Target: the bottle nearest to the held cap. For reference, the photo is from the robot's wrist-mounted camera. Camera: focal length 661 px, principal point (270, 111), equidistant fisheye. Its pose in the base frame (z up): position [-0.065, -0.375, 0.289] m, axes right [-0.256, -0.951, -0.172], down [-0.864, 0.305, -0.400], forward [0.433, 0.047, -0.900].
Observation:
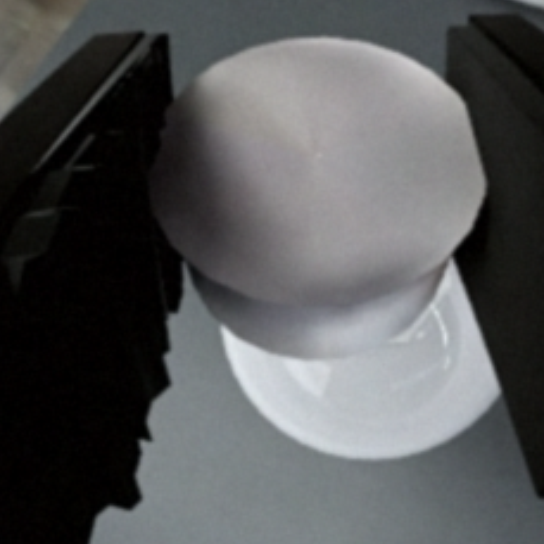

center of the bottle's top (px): (366, 263)
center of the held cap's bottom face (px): (317, 238)
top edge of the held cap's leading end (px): (314, 138)
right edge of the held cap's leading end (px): (447, 237)
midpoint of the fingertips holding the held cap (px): (312, 135)
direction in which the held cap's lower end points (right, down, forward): [0.06, 0.68, 0.73]
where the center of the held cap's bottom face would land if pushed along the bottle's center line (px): (332, 269)
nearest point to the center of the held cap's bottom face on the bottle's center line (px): (359, 231)

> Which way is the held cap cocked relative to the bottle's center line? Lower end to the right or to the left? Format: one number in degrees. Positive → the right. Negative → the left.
-6

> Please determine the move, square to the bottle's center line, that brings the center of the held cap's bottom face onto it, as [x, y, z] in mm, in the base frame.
[-0.7, -5.1, 0.0]

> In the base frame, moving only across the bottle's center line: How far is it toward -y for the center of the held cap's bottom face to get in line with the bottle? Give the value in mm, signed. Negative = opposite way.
5

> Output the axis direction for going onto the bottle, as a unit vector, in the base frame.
[0.00, 0.00, -1.00]

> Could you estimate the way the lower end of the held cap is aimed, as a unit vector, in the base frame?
[-0.29, 0.18, -0.94]

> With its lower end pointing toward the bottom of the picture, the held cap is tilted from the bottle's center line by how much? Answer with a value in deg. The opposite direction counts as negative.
19
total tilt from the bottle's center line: 20°
